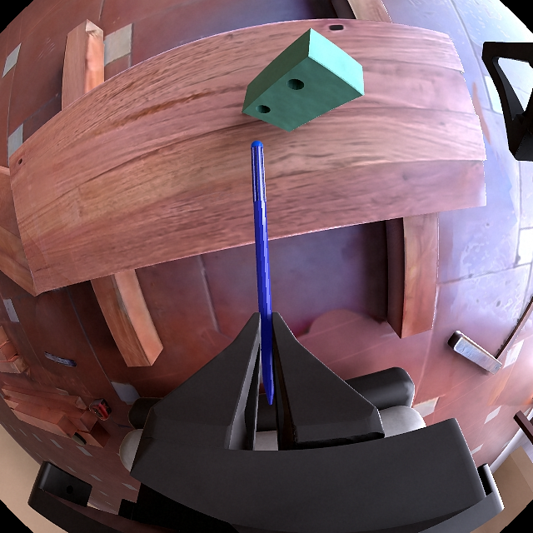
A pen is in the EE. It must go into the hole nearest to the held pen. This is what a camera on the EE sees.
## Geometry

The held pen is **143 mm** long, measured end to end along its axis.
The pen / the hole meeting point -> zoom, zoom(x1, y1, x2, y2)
zoom(170, 80, 330, 240)
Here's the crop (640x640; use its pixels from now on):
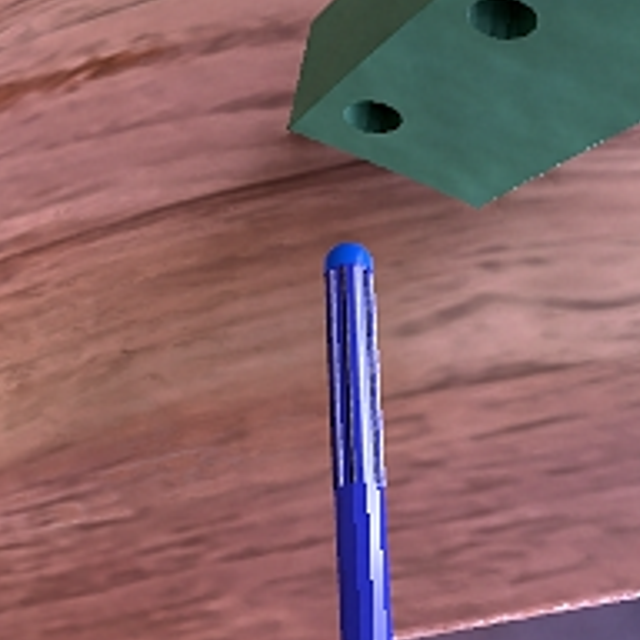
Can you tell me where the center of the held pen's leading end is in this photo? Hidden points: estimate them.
(347, 252)
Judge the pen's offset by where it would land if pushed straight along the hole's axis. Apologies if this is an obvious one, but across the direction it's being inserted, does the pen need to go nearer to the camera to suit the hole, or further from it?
further
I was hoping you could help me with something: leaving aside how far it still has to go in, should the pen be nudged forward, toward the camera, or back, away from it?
back
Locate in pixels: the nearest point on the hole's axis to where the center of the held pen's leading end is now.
(346, 274)
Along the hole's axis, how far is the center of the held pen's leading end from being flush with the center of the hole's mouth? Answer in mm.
30 mm
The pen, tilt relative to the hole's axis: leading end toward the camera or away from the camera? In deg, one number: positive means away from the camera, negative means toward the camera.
+7
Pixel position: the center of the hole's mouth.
(372, 117)
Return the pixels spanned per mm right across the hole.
6.3
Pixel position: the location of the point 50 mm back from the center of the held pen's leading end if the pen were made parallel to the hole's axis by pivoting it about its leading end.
(295, 593)
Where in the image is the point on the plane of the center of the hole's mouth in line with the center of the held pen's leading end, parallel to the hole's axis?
(375, 91)
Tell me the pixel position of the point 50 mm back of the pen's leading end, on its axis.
(363, 588)
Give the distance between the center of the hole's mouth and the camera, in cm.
16.6 cm
